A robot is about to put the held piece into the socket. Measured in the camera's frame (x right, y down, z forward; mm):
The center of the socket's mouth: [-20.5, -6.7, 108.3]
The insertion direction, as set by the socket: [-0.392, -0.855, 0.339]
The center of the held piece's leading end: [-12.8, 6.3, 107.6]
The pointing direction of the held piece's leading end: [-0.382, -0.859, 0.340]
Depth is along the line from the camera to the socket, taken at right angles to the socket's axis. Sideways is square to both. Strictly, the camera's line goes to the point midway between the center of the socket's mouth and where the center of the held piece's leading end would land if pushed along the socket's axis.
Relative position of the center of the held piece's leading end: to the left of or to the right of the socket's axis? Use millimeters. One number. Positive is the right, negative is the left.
+2
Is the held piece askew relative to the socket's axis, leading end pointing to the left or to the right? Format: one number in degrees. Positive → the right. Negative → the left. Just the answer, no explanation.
+1
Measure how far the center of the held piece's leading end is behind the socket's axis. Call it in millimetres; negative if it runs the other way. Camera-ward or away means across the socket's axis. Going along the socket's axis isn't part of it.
+4
